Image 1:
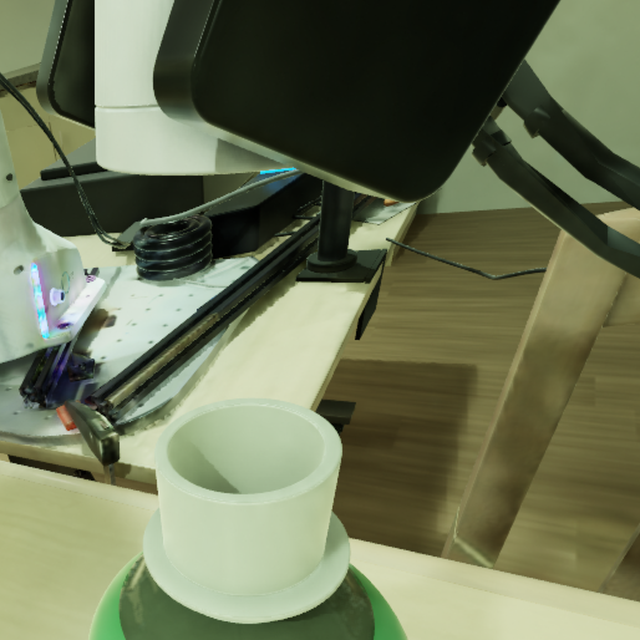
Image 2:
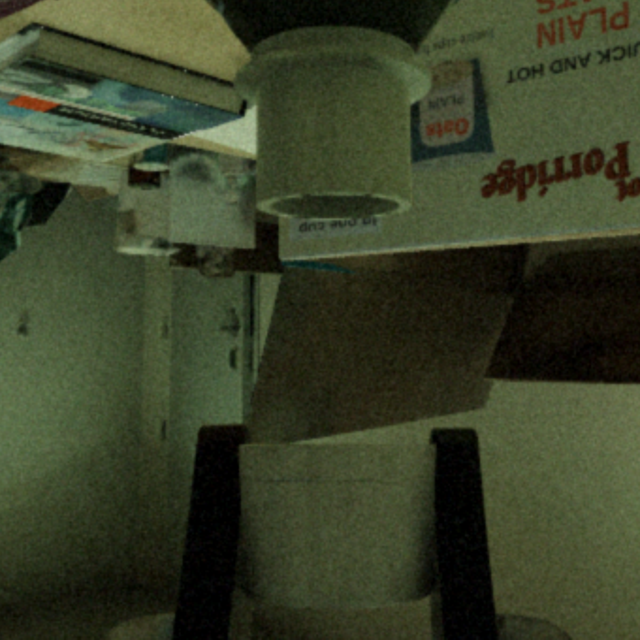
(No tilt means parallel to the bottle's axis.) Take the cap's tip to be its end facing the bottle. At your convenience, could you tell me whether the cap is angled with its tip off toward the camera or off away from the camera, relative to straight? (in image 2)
Away

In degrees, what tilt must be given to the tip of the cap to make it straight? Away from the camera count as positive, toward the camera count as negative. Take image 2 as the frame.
-7.3°

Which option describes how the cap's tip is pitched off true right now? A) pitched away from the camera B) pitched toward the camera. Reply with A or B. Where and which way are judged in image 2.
A
